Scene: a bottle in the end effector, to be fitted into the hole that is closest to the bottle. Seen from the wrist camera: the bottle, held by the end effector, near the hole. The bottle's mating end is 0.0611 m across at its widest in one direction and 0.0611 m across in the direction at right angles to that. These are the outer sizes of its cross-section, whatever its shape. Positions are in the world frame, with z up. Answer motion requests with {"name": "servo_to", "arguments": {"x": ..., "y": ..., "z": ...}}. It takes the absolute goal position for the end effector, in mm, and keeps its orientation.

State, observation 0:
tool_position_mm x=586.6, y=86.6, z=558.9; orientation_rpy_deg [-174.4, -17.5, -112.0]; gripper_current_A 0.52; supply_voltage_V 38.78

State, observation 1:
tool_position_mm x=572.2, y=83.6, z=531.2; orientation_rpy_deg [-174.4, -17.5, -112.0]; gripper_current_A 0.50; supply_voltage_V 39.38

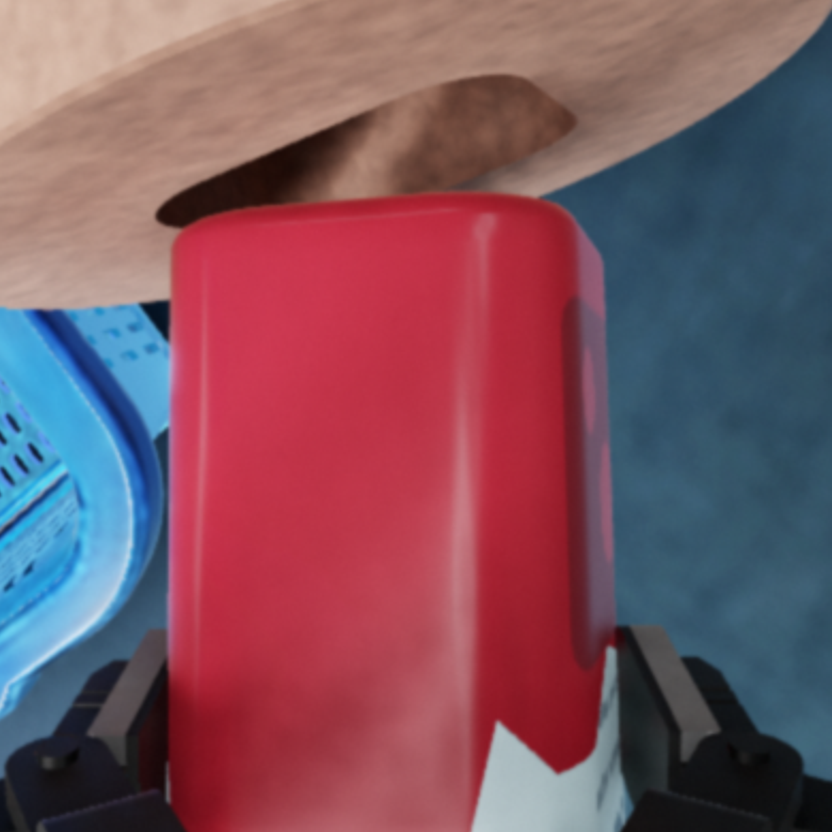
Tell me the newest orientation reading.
[-174.4, -17.5, -112.0]
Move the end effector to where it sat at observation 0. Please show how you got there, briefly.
Now at x=572.2, y=83.6, z=531.2
Move by x=14.4, y=3.0, z=27.7
x: 572.2 + 14.4 = 586.6
y: 83.6 + 3.0 = 86.6
z: 531.2 + 27.7 = 558.9
Answer: {"name": "servo_to", "arguments": {"x": 586.6, "y": 86.6, "z": 558.9}}
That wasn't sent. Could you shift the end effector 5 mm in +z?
{"name": "servo_to", "arguments": {"x": 572.2, "y": 83.6, "z": 536.2}}
